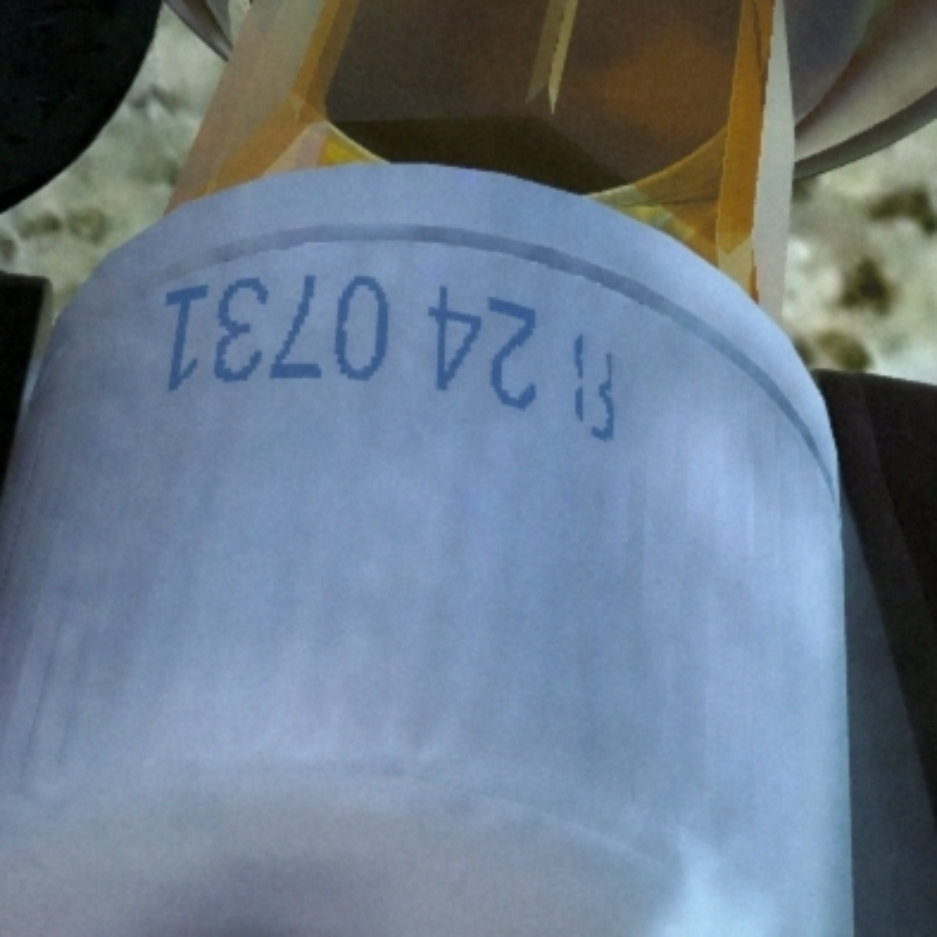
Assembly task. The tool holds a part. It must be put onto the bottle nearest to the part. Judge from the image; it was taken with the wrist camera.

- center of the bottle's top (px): (459,342)
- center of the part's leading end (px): (429,465)
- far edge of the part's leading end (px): (364,709)
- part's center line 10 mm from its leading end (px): (401,680)
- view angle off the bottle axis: 39°
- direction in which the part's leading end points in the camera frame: [0.11, -0.62, 0.78]
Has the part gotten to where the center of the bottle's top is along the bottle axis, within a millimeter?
no
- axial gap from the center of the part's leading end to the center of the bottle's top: 7 mm
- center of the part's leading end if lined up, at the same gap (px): (429,463)
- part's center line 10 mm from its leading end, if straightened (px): (382,654)
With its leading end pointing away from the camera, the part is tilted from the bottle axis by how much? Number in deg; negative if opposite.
-6
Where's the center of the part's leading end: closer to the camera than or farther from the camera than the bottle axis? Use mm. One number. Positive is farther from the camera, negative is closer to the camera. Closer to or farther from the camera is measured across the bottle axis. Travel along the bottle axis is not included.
0
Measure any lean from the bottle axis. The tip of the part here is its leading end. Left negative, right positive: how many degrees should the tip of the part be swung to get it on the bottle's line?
5°
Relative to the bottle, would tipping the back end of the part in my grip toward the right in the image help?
No
